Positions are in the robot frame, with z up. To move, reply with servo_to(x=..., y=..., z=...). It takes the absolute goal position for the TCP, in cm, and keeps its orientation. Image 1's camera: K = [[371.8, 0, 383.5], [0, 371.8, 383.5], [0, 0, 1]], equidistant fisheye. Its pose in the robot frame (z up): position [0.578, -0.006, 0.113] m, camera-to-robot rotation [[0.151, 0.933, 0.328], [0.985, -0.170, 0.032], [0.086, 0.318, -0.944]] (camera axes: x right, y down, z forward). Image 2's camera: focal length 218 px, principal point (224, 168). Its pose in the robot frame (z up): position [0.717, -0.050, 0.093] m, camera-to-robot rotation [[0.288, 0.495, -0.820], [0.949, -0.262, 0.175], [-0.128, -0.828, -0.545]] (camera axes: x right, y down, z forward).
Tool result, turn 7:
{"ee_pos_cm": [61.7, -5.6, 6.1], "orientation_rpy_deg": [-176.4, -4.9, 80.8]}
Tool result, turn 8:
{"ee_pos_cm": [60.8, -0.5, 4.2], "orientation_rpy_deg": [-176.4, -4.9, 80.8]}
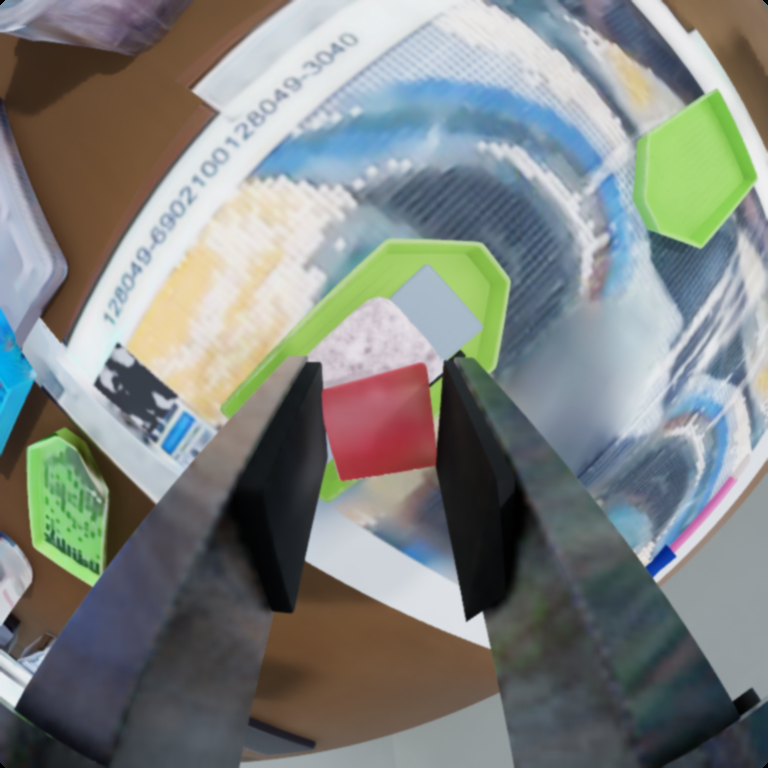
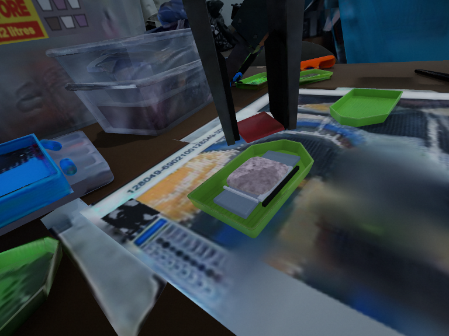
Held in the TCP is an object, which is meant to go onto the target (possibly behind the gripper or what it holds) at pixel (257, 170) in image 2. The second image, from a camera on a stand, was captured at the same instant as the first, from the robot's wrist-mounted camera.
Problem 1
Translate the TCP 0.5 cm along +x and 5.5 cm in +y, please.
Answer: servo_to(x=61.3, y=5.0, z=4.2)
